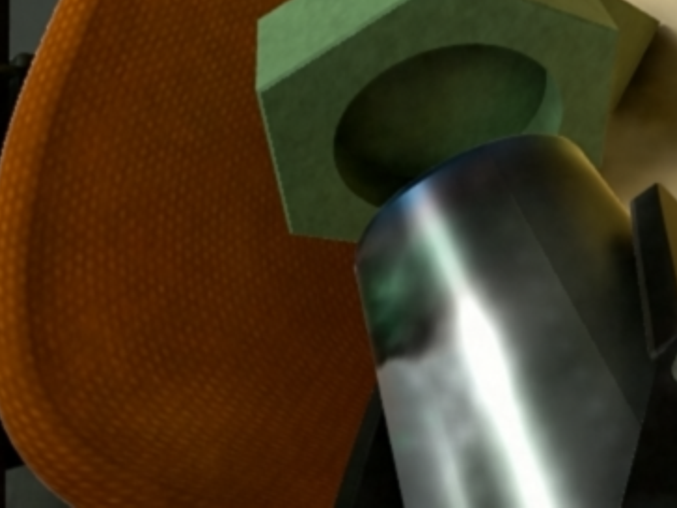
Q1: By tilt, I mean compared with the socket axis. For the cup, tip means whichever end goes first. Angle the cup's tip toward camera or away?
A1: away
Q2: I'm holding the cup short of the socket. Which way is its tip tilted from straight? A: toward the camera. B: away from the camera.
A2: A
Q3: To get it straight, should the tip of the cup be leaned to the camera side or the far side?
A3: Lean it 13° to the far side.
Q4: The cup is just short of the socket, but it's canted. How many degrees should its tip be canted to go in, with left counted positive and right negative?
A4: -9°
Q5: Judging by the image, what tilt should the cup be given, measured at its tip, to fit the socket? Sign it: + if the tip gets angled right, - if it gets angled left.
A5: 9°
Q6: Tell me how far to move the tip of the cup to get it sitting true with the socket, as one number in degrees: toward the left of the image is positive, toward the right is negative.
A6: -9°
